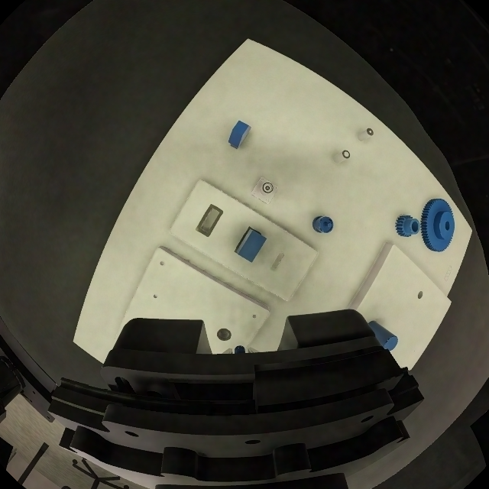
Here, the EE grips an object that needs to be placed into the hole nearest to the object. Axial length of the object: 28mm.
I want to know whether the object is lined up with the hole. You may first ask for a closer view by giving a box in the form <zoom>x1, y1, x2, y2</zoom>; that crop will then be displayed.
<zoom>180, 300, 280, 400</zoom>
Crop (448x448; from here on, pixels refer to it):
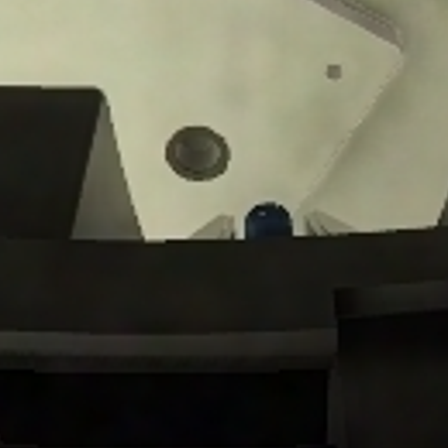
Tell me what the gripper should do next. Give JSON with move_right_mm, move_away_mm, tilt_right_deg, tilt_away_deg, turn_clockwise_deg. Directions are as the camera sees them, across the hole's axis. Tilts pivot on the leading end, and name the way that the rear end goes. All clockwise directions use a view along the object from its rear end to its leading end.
{"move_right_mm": -12.8, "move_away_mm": -1.1, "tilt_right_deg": 0, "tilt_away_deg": 6, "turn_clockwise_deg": 0}
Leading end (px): (268,221)
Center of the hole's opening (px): (197,154)
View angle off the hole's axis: 29°
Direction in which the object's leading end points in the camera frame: [-0.05, 0.00, 1.00]
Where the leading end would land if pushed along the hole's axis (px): (262,158)
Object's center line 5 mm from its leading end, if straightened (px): (269,236)
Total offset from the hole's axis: 12.8 mm
